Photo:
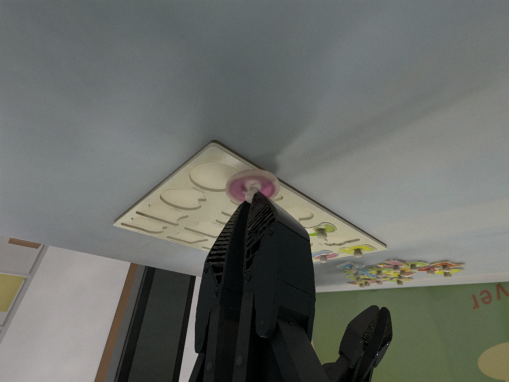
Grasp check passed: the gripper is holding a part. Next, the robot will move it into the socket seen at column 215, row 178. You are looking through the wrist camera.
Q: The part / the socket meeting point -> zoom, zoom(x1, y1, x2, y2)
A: zoom(130, 50, 370, 290)
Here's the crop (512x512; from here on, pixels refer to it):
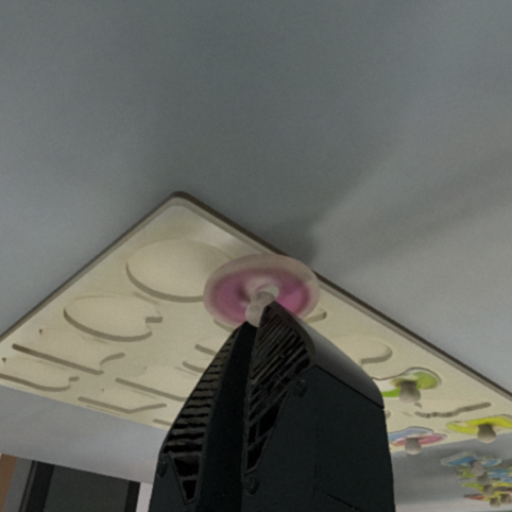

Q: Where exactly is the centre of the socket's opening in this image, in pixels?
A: [182, 274]

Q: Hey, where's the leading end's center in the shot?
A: [259, 292]

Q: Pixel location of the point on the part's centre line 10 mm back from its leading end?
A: [257, 314]

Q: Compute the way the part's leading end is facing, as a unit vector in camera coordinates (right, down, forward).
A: [0.06, -0.80, 0.60]

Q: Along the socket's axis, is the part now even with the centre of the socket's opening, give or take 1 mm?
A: no

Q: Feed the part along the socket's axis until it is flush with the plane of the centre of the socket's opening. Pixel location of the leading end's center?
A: [260, 274]

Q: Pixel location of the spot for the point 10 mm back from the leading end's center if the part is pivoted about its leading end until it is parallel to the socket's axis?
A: [258, 316]

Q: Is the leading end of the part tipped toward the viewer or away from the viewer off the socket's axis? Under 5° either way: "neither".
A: away

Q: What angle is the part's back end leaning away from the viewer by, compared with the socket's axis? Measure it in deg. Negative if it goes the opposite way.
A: -7

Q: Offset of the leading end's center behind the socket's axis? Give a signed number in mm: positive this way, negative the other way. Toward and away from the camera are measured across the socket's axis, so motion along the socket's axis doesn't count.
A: -6.2

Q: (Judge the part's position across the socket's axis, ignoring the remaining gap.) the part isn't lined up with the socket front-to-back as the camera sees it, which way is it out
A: forward, toward the camera

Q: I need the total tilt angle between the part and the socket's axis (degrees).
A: 7

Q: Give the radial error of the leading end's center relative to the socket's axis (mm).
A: 29.7
